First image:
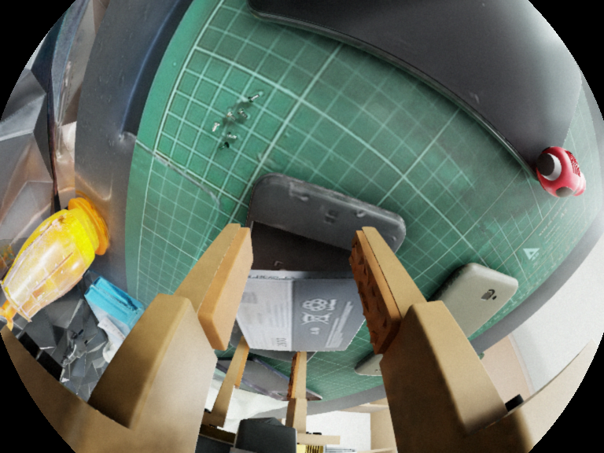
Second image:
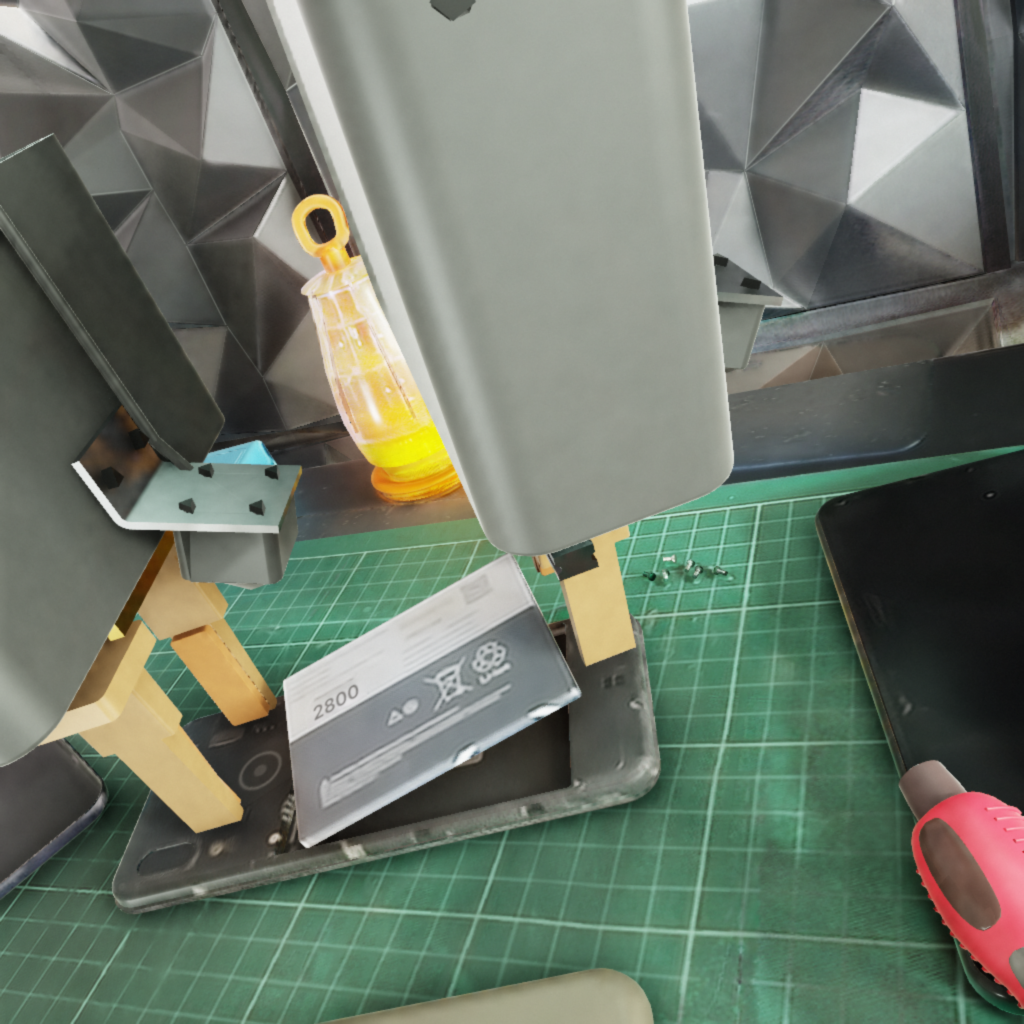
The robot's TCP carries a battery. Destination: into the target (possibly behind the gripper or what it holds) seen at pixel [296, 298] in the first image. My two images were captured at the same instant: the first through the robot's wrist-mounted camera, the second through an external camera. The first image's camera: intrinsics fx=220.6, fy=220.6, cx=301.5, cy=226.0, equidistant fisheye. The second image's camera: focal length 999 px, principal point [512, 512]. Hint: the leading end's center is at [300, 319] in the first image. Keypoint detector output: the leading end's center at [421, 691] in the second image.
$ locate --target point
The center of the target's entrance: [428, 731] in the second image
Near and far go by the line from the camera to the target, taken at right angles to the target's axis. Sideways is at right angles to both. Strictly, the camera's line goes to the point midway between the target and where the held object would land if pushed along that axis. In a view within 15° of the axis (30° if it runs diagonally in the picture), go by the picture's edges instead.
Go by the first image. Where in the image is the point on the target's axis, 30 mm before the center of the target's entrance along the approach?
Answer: [288, 348]
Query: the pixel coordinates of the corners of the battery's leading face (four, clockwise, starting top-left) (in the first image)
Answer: [219, 264], [387, 269], [344, 345], [250, 342]
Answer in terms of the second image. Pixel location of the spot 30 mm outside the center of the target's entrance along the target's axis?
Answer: [383, 652]
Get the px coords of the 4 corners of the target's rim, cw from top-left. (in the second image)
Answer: [316, 688], [565, 621], [572, 786], [271, 856]
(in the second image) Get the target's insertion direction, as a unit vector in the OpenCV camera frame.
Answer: [0.34, 0.79, 0.50]
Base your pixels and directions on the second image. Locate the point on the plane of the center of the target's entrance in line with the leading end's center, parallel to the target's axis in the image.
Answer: [444, 733]
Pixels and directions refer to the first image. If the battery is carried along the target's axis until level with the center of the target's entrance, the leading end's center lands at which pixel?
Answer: [303, 294]
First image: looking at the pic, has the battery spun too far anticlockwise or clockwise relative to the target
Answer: anticlockwise
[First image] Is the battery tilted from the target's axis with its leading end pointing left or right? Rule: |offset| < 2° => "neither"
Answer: Left
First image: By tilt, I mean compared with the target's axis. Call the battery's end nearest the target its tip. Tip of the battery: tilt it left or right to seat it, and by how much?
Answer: Right by 6°
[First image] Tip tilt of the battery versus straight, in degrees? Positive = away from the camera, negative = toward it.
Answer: -7°
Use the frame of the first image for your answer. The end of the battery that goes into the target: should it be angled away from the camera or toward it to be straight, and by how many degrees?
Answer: Away from the camera, 7°
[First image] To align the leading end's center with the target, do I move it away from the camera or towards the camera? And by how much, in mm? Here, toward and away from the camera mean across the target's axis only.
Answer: Away, 4.4 mm
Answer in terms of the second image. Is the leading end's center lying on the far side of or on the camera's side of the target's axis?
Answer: Camera's side
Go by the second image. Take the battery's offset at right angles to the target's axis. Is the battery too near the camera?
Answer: Yes
